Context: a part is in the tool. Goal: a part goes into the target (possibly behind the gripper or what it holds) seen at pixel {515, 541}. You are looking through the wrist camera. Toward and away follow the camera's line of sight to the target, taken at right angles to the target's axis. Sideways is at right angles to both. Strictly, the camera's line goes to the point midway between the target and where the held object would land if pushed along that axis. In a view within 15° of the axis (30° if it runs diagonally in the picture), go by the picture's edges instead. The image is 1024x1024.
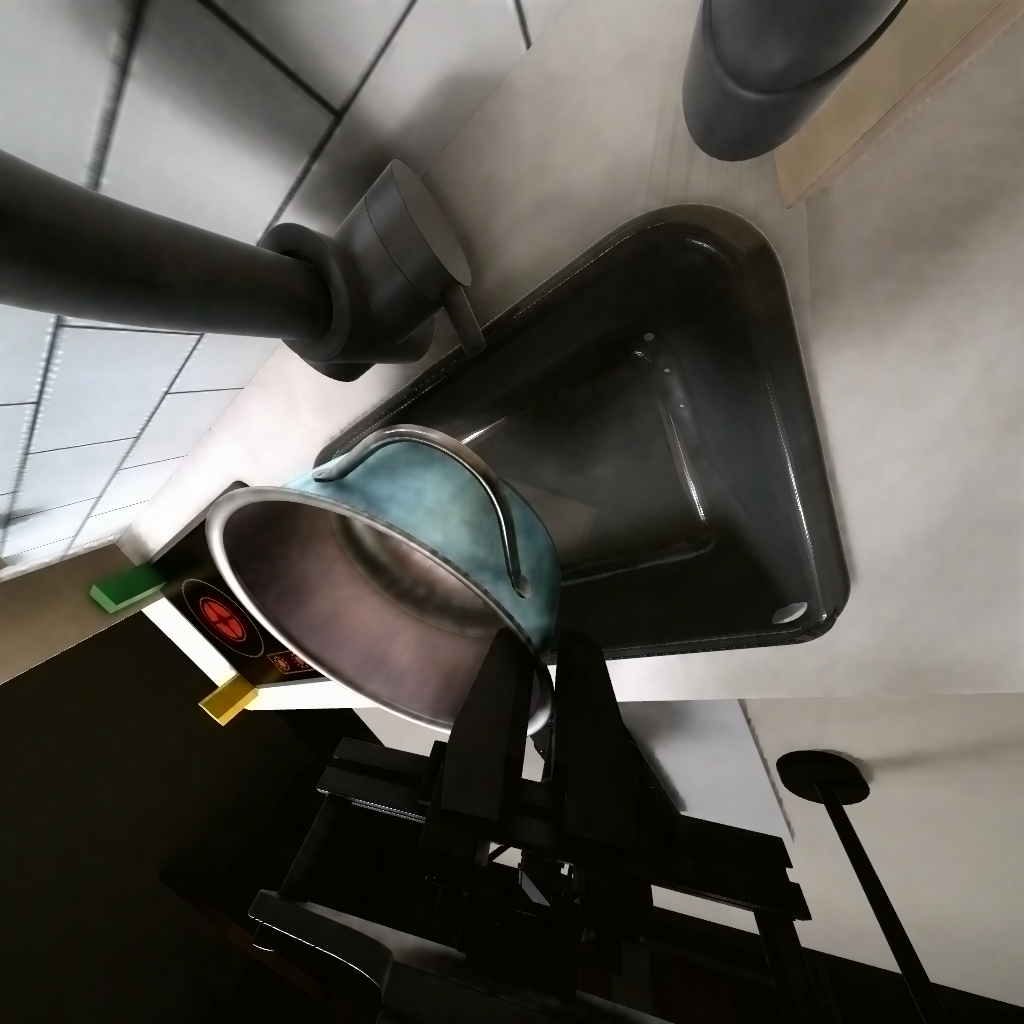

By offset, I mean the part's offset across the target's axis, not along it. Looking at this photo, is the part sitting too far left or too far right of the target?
It's sitting too far left.
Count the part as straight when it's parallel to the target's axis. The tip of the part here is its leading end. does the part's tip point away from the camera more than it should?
no
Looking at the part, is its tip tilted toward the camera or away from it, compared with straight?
toward
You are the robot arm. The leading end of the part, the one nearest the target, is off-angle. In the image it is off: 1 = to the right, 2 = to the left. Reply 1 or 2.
2
